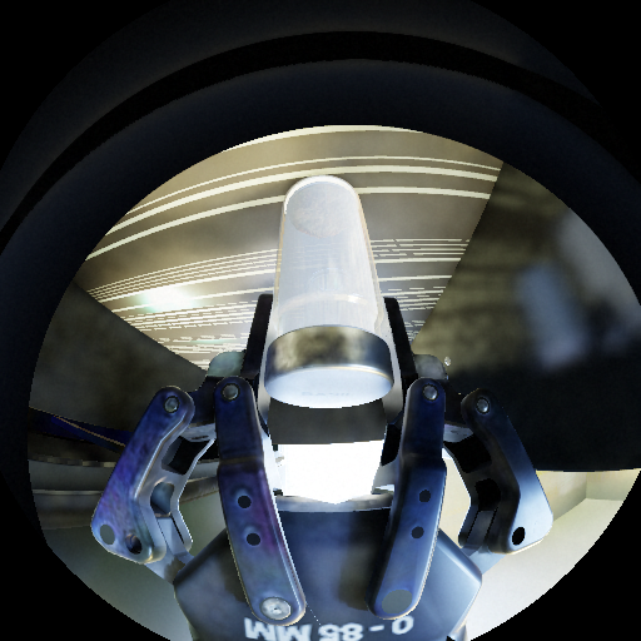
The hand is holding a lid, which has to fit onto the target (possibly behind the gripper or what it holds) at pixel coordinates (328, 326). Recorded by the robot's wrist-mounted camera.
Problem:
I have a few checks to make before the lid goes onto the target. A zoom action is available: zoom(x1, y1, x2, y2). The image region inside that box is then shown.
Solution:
zoom(220, 240, 450, 470)
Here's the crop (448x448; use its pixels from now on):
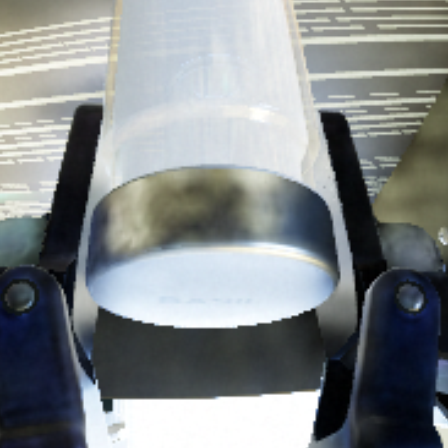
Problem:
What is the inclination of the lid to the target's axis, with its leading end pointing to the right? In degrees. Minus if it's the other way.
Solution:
1
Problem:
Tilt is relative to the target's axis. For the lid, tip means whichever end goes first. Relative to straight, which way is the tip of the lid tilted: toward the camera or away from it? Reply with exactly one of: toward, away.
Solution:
away
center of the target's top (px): (210, 169)
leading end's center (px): (211, 228)
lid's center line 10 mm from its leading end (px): (212, 279)
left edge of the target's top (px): (104, 174)
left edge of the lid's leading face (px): (94, 230)
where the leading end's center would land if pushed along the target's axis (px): (208, 169)
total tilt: 8 degrees
